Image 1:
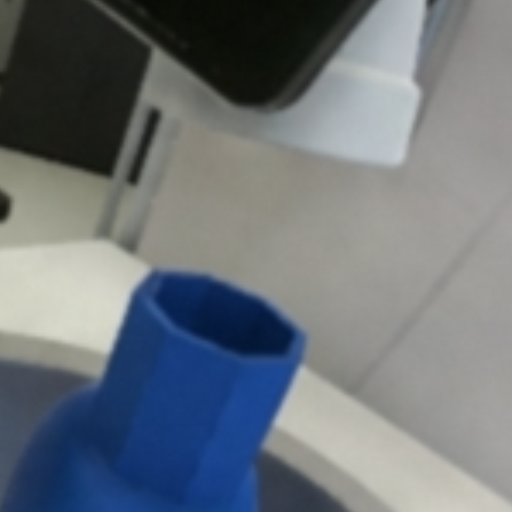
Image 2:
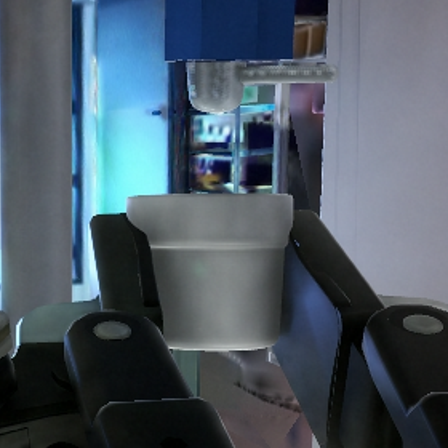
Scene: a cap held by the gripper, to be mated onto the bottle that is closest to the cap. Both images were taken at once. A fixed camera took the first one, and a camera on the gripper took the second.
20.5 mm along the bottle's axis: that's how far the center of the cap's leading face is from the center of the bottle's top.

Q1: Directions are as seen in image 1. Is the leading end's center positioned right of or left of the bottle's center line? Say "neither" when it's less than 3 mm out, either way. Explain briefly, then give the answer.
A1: Leading end at (272, 128), bottle at (224, 313)
Gap along the axis ≈ 20.5 mm
Pushed straight on, it lands at (200, 313)
Its miss has a component of 22.1 px left
Scale that way ≈ 9.5 px/mm
Offset = 22.1 / 9.5 = 2.3 mm
=> neither

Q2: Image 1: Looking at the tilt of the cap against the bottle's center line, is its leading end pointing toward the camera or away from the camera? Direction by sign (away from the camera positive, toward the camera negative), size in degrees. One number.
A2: -1

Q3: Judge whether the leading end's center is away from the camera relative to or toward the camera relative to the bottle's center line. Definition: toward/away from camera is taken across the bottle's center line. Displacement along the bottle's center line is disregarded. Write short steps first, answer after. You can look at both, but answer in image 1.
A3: Image 1: leading end at (272, 128), bottle at (224, 313)
Image 2: leading end at (208, 196), bottle at (227, 61)
Let g be the gap along the axis, d the offset away from image 1's camera, and s the offset to the right in image 1
s ≈ -2.3 mm
In image 1 it looks 18.1 mm out along the axis: 0.93 g + 0.37 d + 0.01 s = 18.1
In image 2 it looks -2.5 mm across the axis (right is positive): 1.0 d + 0.04 s = -2.5
Solving: g = 20.4 mm, d = -2.4 mm
=> Toward

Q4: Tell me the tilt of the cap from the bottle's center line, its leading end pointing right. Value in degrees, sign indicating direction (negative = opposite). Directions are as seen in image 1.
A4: 8
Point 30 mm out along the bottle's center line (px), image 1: (331, 46)
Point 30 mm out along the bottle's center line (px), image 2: (223, 254)
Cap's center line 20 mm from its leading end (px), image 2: (207, 324)
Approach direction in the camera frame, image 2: [-0.01, -0.99, -0.17]
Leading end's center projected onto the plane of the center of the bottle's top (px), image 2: (210, 61)

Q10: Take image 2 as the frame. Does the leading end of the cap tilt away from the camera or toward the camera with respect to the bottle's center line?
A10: Away

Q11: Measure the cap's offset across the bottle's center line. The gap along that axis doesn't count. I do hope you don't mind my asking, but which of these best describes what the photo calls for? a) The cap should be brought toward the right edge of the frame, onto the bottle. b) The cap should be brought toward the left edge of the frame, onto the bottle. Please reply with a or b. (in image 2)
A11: a

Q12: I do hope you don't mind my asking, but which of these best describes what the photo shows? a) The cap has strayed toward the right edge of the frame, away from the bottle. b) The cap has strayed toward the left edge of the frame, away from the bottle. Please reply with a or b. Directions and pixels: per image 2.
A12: b
